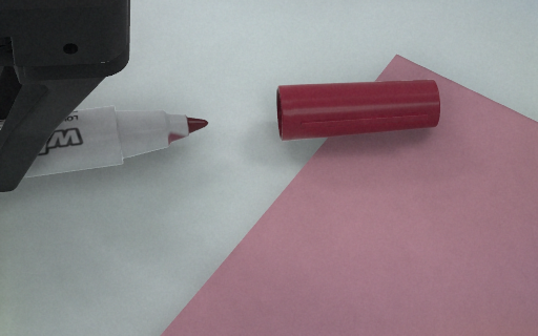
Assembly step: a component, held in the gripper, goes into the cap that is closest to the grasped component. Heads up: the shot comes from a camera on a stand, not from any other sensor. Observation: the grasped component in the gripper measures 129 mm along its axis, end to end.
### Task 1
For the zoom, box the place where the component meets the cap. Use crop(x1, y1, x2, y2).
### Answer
crop(100, 10, 300, 210)
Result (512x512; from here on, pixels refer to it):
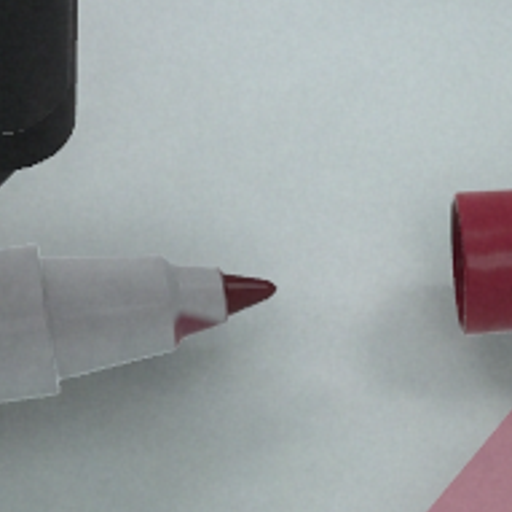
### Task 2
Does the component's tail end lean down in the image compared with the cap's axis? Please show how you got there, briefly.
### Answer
Leading end at (278, 287)
20 mm back along its center line: (95, 312)
If it were straight, that would be at (94, 299)
The difference has a component of 12.4 px down in the image
At about 9.28 px/mm, that's 12.4 / 9.28 = 1.3 mm
Its tail end leans asin(1.3 / 20) = 4° that way, so its leading end points up in the image
Answer: yes
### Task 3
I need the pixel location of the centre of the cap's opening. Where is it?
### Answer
(458, 264)
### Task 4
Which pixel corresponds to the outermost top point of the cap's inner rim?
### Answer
(454, 200)
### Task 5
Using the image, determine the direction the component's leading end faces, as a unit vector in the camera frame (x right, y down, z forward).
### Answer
[0.98, -0.14, 0.14]
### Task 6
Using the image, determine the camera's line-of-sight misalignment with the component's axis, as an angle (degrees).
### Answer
85°
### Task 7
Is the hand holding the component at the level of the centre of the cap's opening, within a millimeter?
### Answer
no
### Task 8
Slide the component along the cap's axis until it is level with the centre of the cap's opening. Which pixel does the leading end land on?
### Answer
(457, 276)
